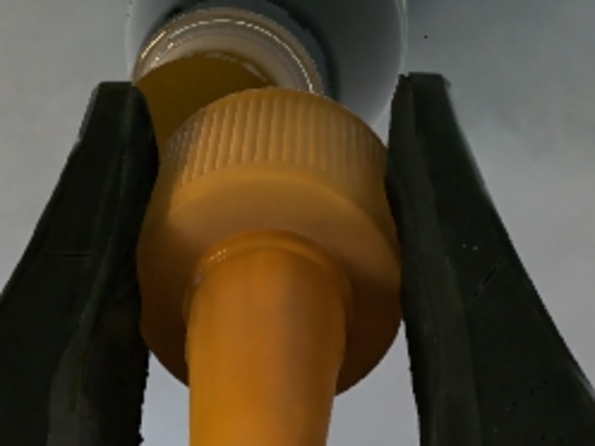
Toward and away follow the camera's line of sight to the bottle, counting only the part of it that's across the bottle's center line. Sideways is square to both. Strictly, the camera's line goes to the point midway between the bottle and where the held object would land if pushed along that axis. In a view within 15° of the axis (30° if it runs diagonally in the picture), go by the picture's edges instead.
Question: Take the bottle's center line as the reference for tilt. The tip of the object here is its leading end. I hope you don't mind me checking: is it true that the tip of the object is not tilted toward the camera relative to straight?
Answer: No

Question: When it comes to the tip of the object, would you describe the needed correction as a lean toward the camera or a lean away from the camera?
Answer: Away

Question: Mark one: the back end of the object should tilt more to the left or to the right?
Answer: left

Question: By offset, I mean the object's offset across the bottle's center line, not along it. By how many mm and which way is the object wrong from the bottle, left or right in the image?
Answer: 11.7 mm right

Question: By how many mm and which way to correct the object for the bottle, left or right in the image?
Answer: 11.7 mm left

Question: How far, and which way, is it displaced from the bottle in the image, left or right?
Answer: 11.7 mm right
